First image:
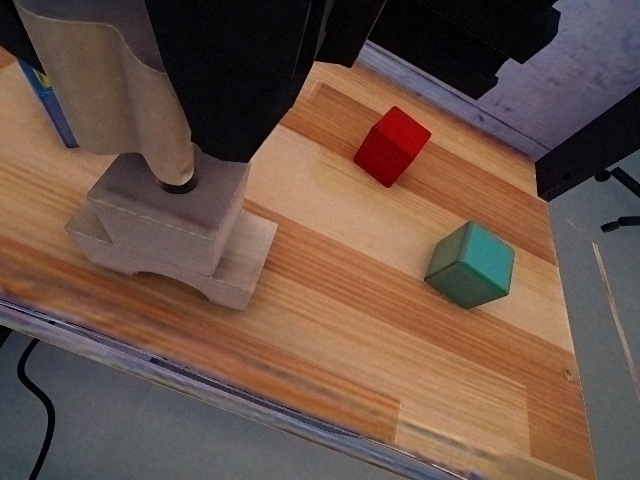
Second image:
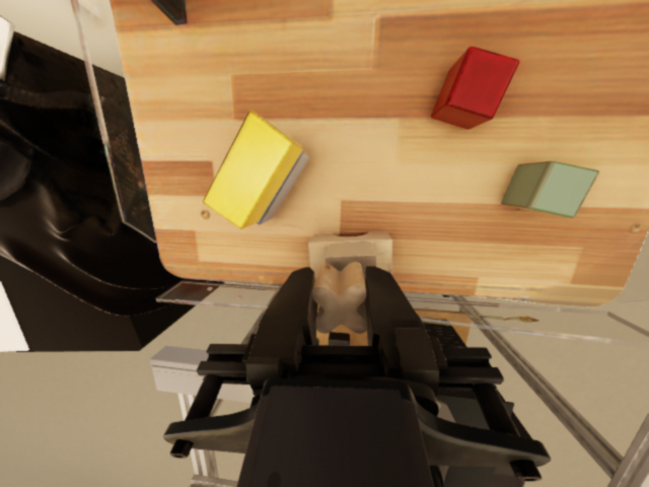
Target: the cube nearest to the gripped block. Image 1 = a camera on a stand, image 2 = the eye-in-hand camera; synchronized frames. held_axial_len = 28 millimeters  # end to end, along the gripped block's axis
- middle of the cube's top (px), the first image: (178, 174)
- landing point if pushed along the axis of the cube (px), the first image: (160, 160)
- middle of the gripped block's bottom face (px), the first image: (155, 132)
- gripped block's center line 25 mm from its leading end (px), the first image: (140, 22)
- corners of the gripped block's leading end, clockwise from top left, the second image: (318, 263), (361, 261), (363, 301), (321, 302)

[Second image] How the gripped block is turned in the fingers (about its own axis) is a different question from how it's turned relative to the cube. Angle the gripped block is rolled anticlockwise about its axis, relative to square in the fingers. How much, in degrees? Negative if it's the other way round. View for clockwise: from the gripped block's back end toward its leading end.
2

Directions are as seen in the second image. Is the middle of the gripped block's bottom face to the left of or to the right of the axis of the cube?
left
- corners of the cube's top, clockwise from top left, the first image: (147, 116), (253, 159), (213, 241), (81, 195)
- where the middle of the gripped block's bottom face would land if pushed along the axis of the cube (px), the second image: (341, 275)

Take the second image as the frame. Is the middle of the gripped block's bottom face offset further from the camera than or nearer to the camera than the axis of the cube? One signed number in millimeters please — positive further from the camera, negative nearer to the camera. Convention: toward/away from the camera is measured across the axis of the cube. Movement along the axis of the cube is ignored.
-1.7

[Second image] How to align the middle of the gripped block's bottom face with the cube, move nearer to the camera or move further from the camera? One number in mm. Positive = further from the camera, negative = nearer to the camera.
1.7
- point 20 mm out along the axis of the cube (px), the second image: (351, 295)

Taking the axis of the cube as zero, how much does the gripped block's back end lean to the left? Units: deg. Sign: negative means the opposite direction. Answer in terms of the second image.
-1

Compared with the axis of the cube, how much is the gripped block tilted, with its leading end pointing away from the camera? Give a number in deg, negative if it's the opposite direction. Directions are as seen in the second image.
0
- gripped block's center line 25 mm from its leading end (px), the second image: (340, 307)
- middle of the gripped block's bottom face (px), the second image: (341, 282)
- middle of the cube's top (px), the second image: (351, 278)
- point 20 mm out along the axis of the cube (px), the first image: (172, 113)

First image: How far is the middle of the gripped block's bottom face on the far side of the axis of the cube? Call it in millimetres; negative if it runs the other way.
4.8
